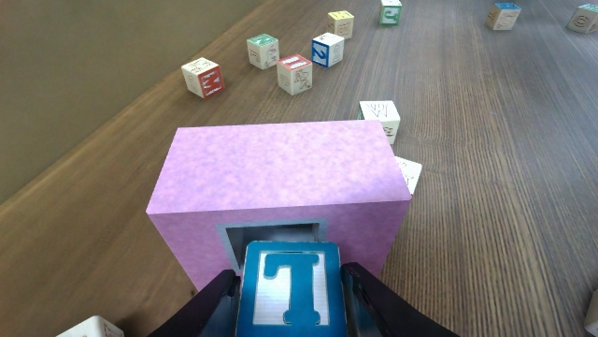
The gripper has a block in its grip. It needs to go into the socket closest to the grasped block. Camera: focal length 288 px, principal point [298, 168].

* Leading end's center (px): [292, 261]
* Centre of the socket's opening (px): [275, 248]
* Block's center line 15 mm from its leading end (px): [291, 303]
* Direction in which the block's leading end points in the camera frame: [0.00, -0.72, 0.69]
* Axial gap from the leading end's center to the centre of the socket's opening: 0.0036 m
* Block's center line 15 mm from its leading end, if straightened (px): [294, 303]
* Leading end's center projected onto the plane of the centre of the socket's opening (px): [292, 252]
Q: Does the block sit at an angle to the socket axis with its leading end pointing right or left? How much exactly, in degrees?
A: Right, 3 degrees
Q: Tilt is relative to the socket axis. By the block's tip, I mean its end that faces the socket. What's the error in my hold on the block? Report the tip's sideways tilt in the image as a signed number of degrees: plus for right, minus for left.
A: 3°
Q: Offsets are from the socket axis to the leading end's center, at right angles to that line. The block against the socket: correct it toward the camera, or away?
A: toward the camera
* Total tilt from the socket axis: 3 degrees
